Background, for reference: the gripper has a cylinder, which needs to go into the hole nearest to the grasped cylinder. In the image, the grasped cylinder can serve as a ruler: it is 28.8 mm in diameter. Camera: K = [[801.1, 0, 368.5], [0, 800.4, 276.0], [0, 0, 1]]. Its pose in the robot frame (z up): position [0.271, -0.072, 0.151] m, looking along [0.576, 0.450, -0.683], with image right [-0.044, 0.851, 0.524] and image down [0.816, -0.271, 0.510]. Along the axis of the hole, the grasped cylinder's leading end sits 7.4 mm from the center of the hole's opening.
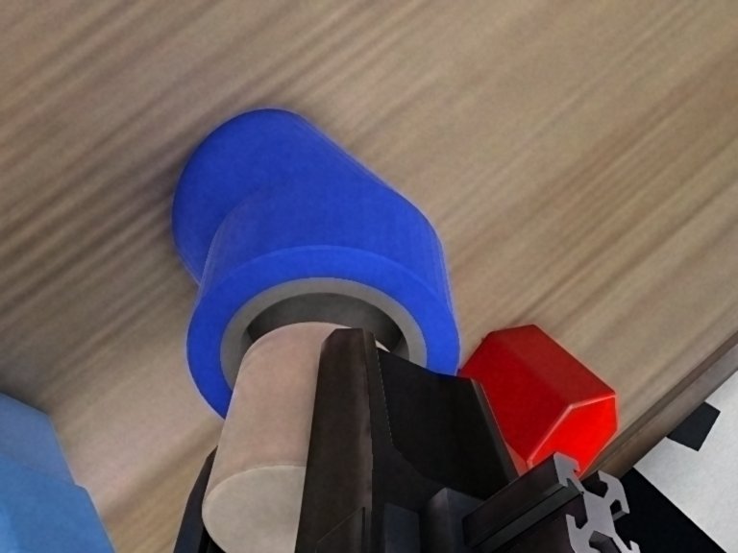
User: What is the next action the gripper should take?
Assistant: Tilt the cylinder's back end 5° right and 4° toward the camera, pivoting on its leading end. Shift the cylinder 0.19 cm away from the camera. Then push it straight in.

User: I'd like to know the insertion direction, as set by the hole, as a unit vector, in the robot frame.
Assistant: [0.00, 0.51, -0.86]

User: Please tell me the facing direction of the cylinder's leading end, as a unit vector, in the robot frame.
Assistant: [-0.07, 0.58, -0.81]

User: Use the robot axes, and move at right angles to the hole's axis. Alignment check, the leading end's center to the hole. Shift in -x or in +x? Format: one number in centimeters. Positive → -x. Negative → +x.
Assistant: -0.19
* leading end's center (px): (322, 381)
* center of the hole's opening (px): (323, 361)
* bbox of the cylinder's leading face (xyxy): [240, 319, 405, 435]
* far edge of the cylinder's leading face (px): (321, 435)
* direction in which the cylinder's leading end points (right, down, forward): [0.07, -0.63, 0.78]
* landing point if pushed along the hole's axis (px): (323, 353)
